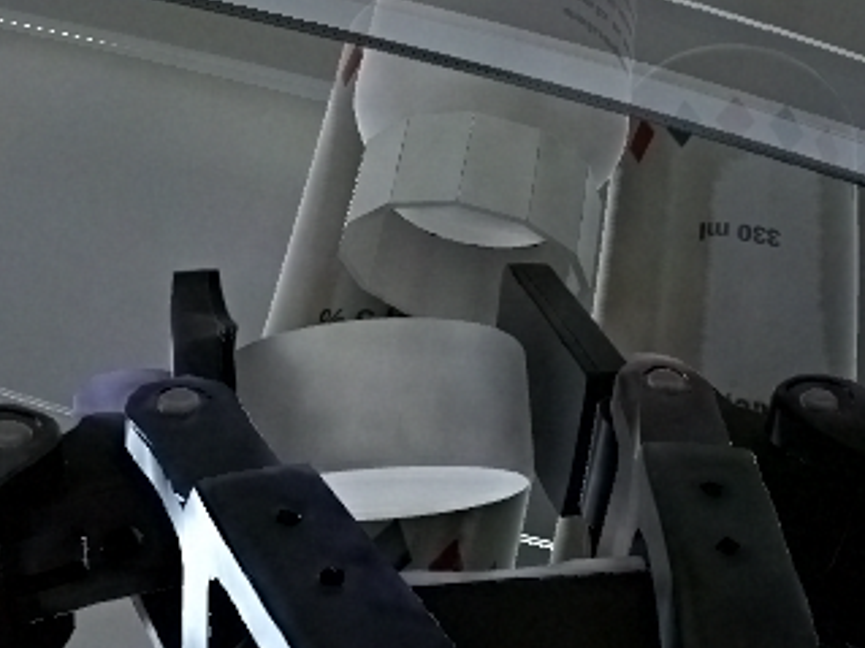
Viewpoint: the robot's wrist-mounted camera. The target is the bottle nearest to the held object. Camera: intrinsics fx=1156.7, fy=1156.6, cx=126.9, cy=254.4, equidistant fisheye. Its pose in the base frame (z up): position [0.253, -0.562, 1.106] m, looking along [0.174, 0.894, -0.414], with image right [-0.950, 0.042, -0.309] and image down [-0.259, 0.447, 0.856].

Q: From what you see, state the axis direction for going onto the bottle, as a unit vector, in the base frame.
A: [0.00, 0.00, -1.00]

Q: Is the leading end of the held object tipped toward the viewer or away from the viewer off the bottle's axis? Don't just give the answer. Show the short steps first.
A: If it were straight, the held object would be seen about 67° from end-on
It's seen about 74° from end-on
Its back end leans 74 - 67 = 7° away from the viewer, so its leading end points toward the viewer
=> Toward

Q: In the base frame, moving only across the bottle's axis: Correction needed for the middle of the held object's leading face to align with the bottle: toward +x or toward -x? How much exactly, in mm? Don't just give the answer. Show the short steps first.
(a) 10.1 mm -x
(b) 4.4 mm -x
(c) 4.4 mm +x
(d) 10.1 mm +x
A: Move to the right ≈ 10.1 mm, along [-1.00, -0.09, 0.00]
Move away from the viewer ≈ -0.3 mm, along [-0.09, 1.00, 0.00]
x: 10.1 × -1.0 + -0.3 × -0.09 = -10.1 mm
=> a

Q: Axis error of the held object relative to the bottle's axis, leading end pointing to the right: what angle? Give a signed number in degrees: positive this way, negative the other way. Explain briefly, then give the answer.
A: Leading end at [369, 367]
10 mm back along its center line: [373, 436]
If it were straight, that would be at [352, 432]
The difference has a component of 21.4 px to the right
At about 7.18 px/mm, that's 21.4 / 7.18 = 3.0 mm
Its back end leans asin(3.0 / 10) = 17° that way, so its leading end points to the left
=> -17

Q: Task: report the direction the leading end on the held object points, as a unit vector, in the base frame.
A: [0.31, -0.08, -0.95]
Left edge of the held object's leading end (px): [213, 376]
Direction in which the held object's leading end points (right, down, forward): [0.00, -0.93, 0.37]
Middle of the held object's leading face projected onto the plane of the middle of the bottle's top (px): [395, 259]
